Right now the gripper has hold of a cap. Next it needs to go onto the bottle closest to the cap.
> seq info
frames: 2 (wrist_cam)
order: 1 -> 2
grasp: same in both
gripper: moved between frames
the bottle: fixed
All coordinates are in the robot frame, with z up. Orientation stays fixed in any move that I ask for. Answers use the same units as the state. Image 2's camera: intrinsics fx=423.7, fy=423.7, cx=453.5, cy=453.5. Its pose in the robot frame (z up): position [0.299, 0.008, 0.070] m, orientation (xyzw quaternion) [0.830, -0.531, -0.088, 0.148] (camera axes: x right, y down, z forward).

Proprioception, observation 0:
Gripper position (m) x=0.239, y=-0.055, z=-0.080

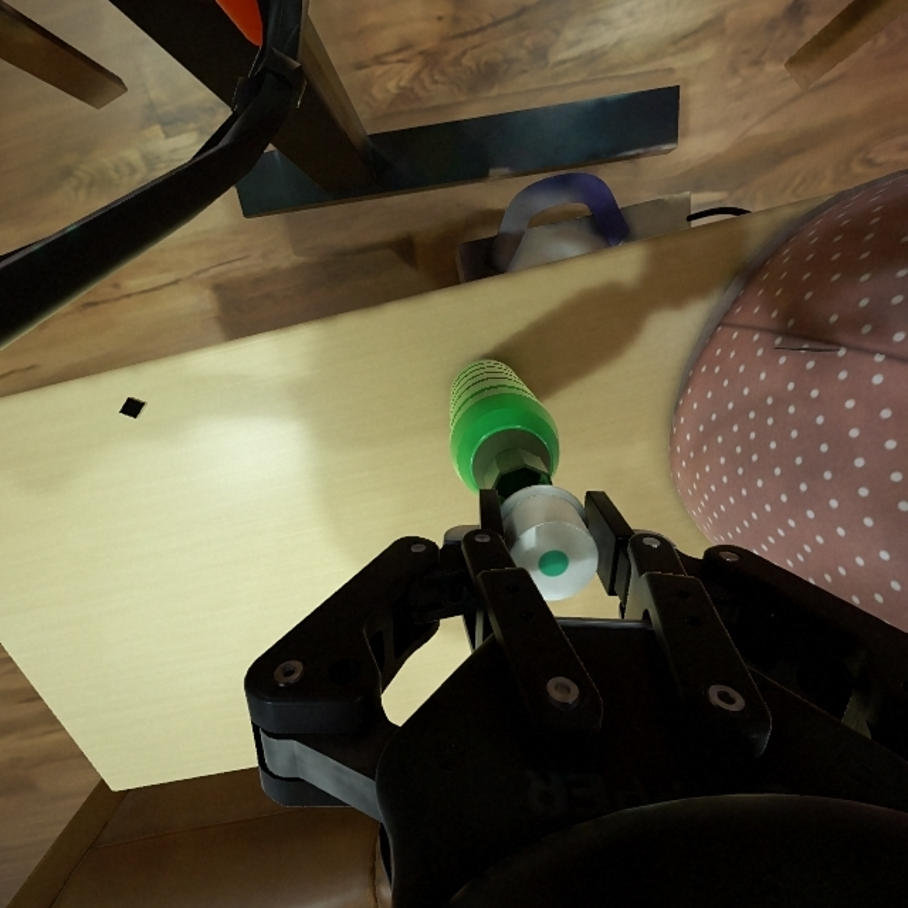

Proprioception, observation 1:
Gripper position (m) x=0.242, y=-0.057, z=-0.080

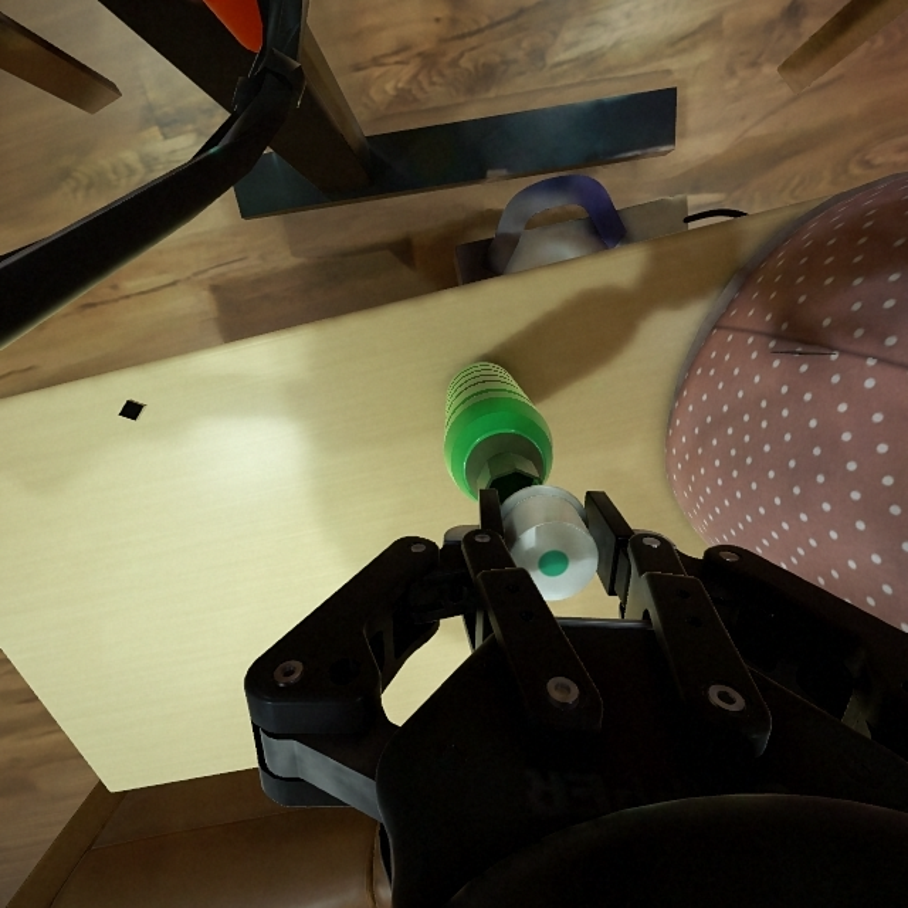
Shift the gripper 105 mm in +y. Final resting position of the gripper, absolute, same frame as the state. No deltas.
x=0.242, y=0.048, z=-0.080

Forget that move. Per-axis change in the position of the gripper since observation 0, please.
x=0.003, y=-0.002, z=0.000
